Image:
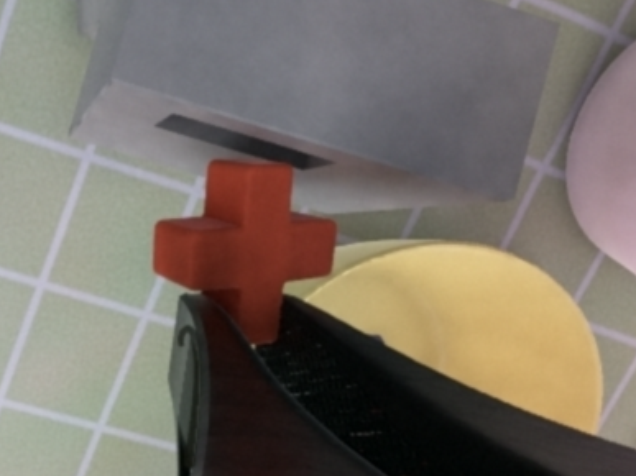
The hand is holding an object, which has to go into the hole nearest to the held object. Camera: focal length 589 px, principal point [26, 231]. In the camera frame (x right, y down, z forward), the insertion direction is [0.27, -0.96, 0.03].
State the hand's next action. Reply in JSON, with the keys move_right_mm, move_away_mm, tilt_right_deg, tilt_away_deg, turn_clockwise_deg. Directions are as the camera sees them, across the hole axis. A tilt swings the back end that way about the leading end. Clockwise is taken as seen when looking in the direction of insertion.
{"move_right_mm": -2.1, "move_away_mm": 4.6, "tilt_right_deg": -11, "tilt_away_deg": -18, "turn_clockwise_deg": -18}
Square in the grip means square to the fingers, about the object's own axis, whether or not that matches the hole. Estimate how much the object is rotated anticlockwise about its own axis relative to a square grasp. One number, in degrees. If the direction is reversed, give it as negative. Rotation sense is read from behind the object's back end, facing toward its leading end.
-19
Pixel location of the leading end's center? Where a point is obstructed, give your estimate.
[249, 160]
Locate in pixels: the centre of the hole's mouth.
[241, 143]
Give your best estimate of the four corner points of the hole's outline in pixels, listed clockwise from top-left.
[153, 126], [172, 112], [339, 162], [302, 170]
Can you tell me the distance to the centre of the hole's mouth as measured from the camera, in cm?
11.9 cm
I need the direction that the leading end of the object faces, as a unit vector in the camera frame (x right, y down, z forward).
[-0.01, -0.98, -0.21]
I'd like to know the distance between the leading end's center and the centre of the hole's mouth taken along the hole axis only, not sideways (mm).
3.9
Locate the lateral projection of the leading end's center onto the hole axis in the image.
[236, 163]
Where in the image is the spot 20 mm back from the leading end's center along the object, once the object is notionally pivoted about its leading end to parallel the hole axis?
[220, 267]
